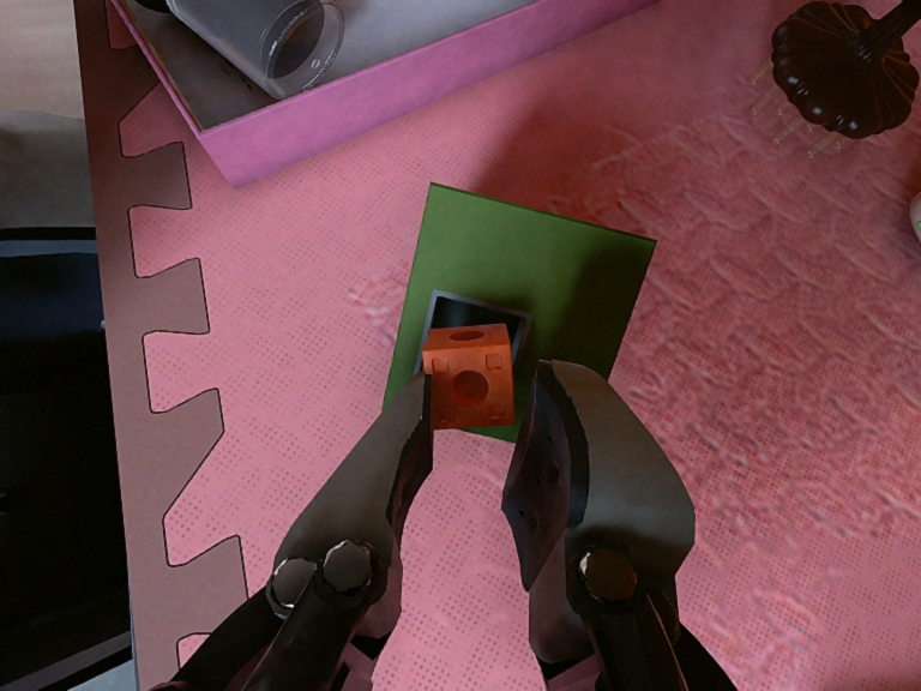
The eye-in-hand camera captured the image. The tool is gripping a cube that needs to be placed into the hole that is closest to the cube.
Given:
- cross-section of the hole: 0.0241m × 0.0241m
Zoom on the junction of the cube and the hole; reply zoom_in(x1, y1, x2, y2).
zoom_in(390, 280, 590, 480)
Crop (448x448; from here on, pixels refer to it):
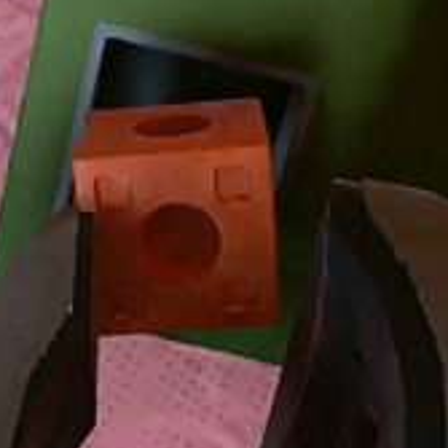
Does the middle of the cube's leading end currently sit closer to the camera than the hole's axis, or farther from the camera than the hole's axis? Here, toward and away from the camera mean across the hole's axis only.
Farther
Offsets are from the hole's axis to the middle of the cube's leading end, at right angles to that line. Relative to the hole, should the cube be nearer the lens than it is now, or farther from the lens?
Nearer
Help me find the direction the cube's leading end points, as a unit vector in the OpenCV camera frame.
[0.04, -0.27, 0.96]
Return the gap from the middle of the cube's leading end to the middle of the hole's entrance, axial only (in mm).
1
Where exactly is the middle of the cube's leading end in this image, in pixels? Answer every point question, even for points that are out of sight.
[181, 183]
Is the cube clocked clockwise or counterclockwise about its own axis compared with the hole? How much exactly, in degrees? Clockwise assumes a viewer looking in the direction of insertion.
19° counterclockwise
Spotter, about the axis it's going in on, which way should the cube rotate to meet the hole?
Clockwise
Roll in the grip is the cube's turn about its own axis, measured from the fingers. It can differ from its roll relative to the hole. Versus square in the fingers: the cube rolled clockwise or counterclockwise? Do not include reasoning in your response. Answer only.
Counterclockwise
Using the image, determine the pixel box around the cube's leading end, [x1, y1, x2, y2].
[90, 96, 269, 266]
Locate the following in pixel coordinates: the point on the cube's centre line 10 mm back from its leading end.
[180, 211]
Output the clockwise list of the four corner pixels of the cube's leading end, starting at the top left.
[90, 110], [259, 96], [269, 254], [108, 266]
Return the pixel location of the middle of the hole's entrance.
[181, 157]
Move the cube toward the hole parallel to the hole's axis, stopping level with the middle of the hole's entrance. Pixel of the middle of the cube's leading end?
[181, 182]
